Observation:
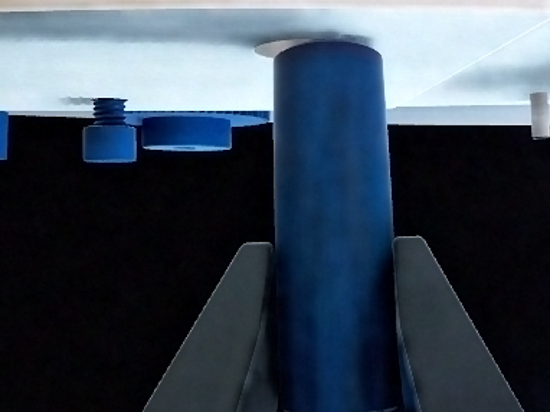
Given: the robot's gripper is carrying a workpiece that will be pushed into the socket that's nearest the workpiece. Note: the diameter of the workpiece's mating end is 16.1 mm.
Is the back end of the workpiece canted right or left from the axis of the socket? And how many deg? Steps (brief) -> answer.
Leading end at x=327, y=59
30 mm back along its center line: x=334, y=267
If it were straight, that would be at x=333, y=266
The difference has a component of 1.1 px right
At about 7.2 px/mm, that's 1.1 / 7.2 = 0.2 mm
Its back end leans asin(0.2 / 30) = 0° that way
So: 0°
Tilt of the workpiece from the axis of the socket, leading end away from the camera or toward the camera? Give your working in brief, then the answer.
If it were straight, the workpiece would be seen about 79° from end-on
It's seen about 68° from end-on
Its back end leans 79 - 68 = 11° toward the camera, so its leading end points away from the camera
So: Away
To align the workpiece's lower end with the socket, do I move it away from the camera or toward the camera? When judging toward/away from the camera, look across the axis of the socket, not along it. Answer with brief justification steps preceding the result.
Leading end at x=327, y=59, socket at x=308, y=51
Gap along the axis ≈ 2.4 mm
Pushed straight in, it lands at x=327, y=43
Its miss has a component of 6.8 px toward the camera
Scale that way ≈ 1.35 px/mm
Offset = 6.8 / 1.35 = 5.0 mm
So: Away
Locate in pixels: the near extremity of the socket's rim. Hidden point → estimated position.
x=307, y=39
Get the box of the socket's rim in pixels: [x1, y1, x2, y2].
[254, 39, 363, 61]
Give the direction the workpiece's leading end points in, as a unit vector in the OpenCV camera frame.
[-0.04, -0.94, 0.34]
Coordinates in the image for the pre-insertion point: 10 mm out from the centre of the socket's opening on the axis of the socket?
x=310, y=115
